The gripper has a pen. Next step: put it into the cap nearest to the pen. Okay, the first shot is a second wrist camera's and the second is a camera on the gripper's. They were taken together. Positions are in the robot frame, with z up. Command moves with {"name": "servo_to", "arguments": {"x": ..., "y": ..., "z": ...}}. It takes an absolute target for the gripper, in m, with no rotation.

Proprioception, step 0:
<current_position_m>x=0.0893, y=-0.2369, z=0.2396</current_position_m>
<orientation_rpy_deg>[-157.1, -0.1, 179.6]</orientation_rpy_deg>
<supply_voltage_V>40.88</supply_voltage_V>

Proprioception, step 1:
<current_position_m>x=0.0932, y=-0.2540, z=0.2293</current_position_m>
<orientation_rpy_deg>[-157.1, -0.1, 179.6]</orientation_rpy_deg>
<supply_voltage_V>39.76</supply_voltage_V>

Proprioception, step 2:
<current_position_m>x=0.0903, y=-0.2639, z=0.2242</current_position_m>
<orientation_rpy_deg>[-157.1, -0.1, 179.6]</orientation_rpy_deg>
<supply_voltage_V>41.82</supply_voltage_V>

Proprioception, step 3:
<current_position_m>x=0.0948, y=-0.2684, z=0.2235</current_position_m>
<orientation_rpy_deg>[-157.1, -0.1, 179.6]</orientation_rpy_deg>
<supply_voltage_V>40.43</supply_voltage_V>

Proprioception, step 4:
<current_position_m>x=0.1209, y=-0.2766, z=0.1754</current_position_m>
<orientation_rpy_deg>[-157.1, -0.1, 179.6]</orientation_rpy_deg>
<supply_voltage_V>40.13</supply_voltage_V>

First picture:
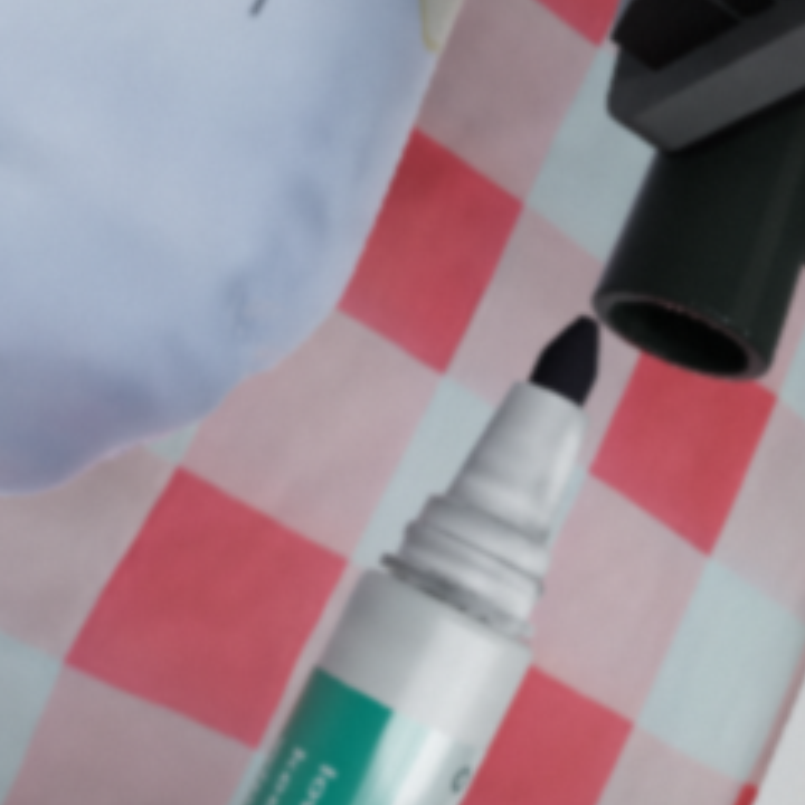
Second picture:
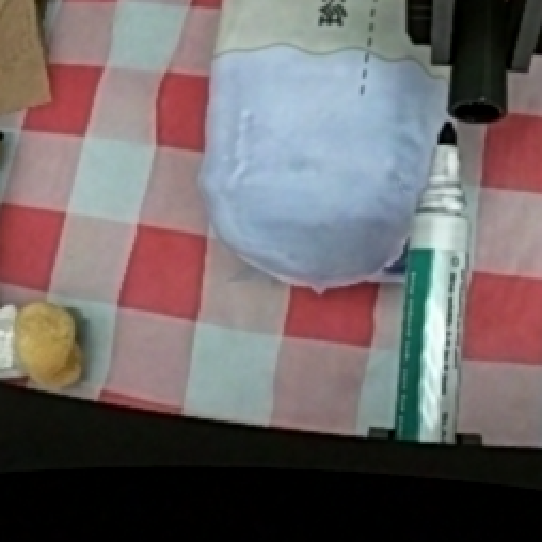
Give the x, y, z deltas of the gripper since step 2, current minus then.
x=0.0306, y=-0.0127, z=-0.0488
